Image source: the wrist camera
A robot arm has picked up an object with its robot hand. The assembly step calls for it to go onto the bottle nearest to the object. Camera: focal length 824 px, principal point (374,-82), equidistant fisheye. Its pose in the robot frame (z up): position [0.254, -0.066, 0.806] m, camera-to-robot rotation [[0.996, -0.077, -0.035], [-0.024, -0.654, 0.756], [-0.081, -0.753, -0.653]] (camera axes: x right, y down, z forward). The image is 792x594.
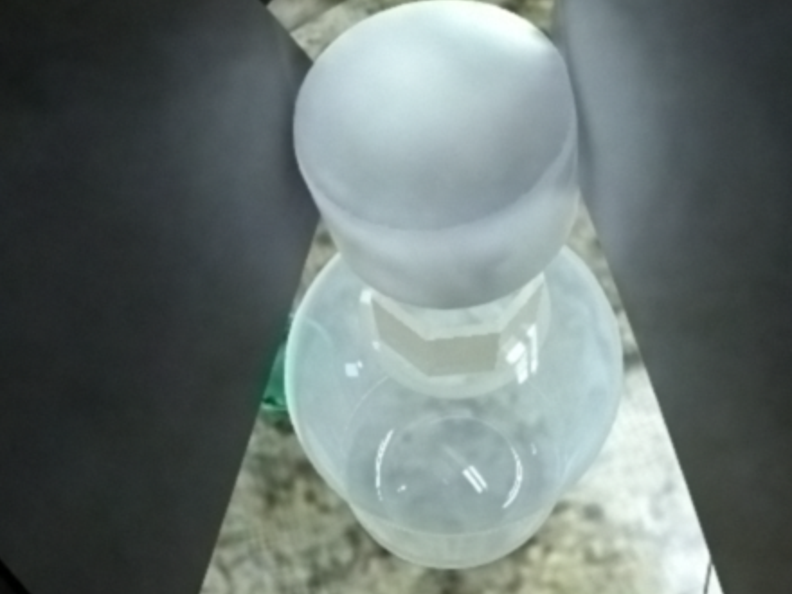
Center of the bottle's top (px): (454,257)
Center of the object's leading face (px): (452,194)
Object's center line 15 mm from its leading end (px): (435,123)
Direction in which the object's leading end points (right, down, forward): [0.19, 0.74, 0.65]
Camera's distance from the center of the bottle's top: 10.8 cm
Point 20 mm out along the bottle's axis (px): (453,179)
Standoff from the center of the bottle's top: 14.1 mm
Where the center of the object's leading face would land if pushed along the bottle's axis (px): (452,247)

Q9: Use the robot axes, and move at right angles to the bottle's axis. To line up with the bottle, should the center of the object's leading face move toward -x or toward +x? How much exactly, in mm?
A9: +x, 0.1 mm

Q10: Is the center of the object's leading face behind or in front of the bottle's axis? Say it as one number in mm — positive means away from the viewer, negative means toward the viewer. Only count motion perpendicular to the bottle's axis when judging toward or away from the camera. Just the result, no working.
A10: 1.5

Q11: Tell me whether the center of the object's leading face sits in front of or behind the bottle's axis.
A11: Behind

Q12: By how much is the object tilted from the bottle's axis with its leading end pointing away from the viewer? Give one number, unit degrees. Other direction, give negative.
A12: 1

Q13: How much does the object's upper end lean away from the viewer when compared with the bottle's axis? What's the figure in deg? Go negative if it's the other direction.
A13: -1

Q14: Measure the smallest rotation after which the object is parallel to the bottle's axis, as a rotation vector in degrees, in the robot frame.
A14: [0, 6, 0]

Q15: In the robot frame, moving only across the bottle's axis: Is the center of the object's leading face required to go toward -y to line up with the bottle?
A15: Yes

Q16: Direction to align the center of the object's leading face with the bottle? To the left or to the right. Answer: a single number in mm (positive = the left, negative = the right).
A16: -0.2

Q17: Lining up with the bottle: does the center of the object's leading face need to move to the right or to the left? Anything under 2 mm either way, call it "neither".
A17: neither

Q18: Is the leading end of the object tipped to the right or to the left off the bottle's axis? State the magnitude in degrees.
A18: Right, 6 degrees

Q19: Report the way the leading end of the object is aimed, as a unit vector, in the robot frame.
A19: [0.11, 0.01, -0.99]
